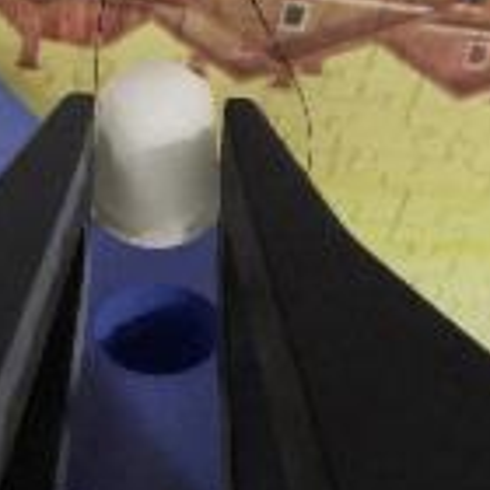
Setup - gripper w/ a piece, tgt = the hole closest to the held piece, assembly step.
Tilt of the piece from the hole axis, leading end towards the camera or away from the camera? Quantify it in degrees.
12° away

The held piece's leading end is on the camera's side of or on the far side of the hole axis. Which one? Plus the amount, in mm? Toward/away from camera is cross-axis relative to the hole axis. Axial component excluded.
5.0 mm to the camera's side

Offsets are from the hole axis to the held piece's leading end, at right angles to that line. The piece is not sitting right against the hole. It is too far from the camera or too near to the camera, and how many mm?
Too near to the camera, by 5.0 mm.

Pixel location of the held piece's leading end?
(156, 191)

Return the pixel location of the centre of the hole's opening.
(158, 327)

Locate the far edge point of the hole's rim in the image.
(158, 282)

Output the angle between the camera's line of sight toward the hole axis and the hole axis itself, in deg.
41

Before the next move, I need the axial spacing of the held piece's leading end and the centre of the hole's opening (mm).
29.2

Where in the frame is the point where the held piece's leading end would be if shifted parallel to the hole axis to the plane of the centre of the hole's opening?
(156, 355)
